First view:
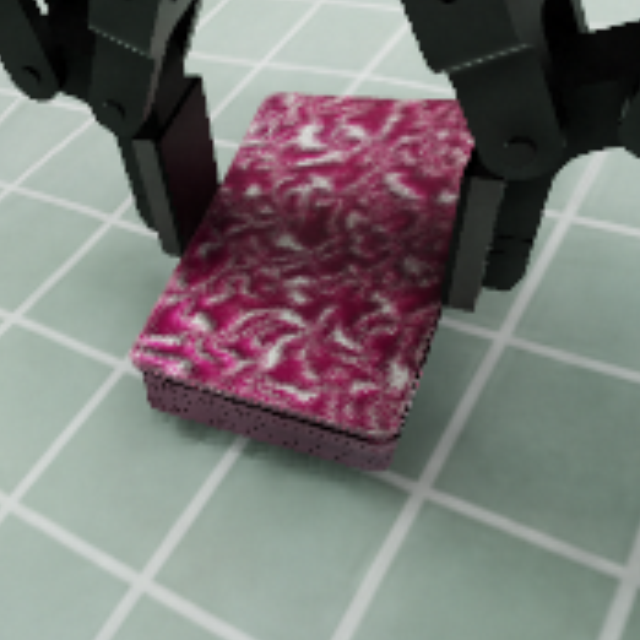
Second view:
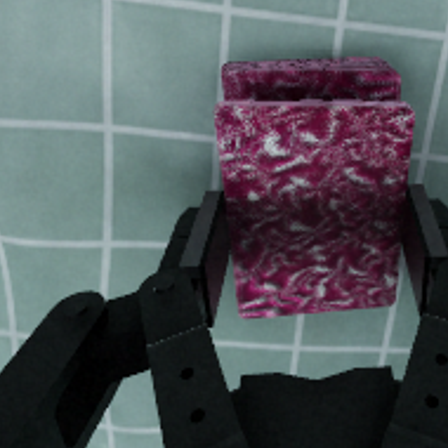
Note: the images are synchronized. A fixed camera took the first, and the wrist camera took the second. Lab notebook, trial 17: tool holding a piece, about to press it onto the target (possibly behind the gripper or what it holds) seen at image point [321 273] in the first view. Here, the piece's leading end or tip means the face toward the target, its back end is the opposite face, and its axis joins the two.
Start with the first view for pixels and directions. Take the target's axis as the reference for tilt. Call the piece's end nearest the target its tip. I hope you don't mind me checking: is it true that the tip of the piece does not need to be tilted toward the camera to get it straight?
No
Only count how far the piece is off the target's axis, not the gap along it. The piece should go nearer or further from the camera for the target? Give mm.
Further, 2.8 mm.
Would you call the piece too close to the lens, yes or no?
Yes
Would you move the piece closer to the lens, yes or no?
No
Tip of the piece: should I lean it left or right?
Left.
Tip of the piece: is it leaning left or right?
Right.
